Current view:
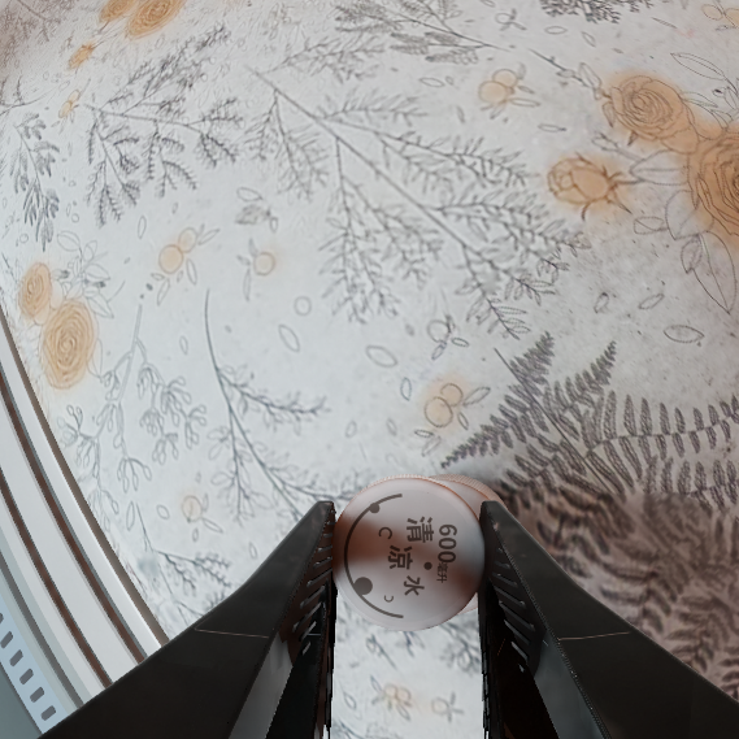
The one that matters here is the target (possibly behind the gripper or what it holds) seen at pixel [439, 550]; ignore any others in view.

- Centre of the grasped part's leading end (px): (406, 545)
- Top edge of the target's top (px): (440, 479)
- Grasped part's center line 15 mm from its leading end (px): (408, 556)
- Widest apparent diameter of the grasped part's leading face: 142 px
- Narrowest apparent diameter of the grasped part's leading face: 139 px
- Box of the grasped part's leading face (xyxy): [335, 474, 477, 613]
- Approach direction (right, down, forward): [0.26, 0.03, 0.96]
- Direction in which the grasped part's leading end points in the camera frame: [0.01, 0.11, 0.99]
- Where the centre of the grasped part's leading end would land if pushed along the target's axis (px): (436, 518)
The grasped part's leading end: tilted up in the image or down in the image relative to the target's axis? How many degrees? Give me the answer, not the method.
Down, 4.4°
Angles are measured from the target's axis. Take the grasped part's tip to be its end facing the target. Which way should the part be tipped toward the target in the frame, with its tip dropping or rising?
rising
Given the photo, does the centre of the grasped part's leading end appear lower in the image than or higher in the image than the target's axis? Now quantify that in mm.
Higher, 8.8 mm
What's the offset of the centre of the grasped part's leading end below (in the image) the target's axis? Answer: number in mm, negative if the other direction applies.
-8.8
